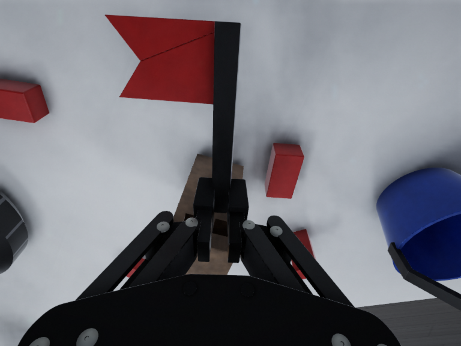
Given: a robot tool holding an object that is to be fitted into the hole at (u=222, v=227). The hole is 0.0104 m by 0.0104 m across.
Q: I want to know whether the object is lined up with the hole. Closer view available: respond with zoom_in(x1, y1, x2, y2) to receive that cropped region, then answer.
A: zoom_in(150, 140, 280, 270)
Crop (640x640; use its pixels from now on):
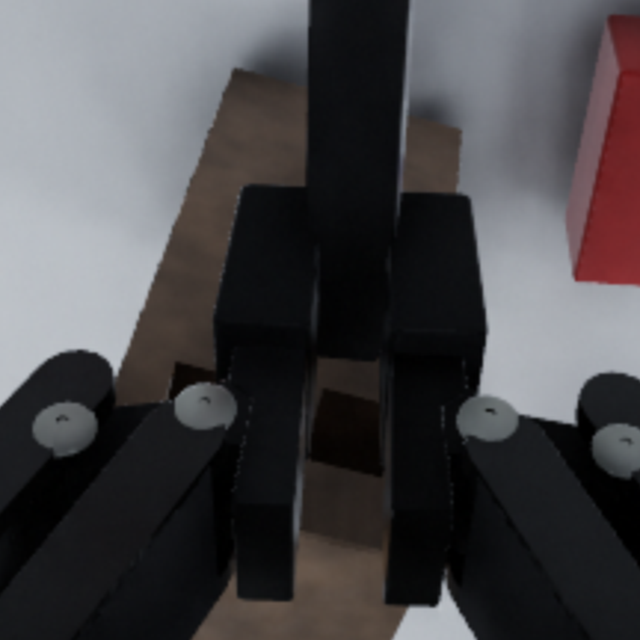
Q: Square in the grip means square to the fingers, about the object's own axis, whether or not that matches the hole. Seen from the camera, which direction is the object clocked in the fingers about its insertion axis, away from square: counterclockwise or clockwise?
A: clockwise
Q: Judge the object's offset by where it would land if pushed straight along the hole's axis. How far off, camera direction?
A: 6.7 mm too close to the camera.
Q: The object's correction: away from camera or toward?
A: Away from the camera.
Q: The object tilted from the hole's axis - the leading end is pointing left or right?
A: Right
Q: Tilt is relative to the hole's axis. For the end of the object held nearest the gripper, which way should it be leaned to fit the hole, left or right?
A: right
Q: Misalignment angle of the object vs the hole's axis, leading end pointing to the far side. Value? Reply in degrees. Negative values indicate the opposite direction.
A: -4
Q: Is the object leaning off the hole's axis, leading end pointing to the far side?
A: No
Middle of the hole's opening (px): [359, 433]
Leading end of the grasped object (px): [349, 342]
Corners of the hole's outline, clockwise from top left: [321, 387], [408, 409], [401, 482], [307, 459]
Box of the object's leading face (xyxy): [311, 318, 385, 367]
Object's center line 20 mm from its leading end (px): [356, 165]
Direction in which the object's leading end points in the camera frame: [-0.05, 0.86, 0.51]
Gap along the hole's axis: 19.4 mm
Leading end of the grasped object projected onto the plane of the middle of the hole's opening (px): [306, 465]
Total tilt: 14°
